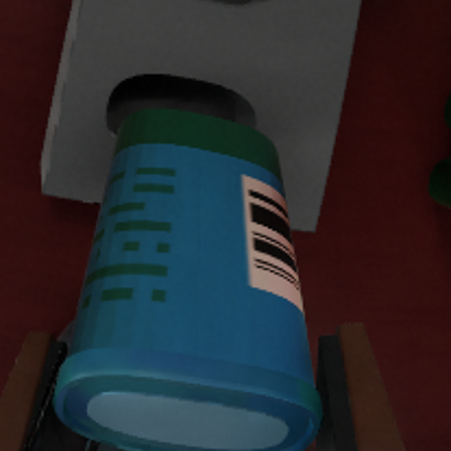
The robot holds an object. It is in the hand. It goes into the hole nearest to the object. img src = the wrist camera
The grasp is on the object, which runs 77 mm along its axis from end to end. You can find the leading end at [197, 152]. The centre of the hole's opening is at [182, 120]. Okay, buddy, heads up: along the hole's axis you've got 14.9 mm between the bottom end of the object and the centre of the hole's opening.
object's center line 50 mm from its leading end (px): [192, 301]

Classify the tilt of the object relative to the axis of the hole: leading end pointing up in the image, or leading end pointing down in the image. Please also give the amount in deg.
up, 22°

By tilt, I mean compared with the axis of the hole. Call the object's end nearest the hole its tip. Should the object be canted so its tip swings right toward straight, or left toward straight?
Left

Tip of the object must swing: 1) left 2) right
1

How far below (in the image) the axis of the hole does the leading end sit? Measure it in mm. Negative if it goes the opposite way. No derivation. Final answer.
6
